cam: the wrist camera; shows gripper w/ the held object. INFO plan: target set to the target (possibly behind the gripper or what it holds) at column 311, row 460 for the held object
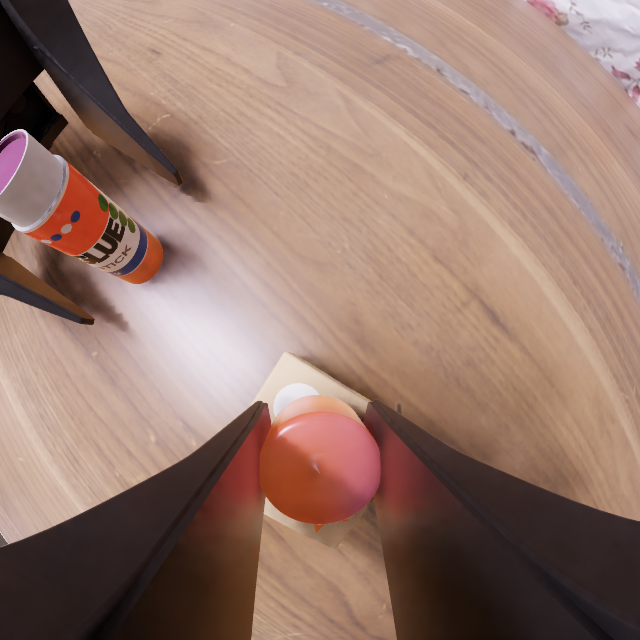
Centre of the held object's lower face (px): (317, 441)
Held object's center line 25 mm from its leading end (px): (320, 473)
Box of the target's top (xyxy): [203, 349, 420, 551]
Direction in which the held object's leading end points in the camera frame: [-0.04, 0.09, 1.00]

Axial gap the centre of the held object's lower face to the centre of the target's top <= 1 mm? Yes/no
No
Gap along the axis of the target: 4.6 mm
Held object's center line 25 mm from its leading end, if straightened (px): (320, 470)
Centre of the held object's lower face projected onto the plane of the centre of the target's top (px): (316, 437)

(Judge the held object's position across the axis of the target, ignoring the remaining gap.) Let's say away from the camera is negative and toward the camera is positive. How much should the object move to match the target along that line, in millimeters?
-7.4 mm

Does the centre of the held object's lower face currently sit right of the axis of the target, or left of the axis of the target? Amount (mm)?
Right, 2.2 mm

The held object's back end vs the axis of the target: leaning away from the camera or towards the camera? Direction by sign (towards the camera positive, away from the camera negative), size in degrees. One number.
-1

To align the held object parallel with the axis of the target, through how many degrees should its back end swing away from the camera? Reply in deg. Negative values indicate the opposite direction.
-1
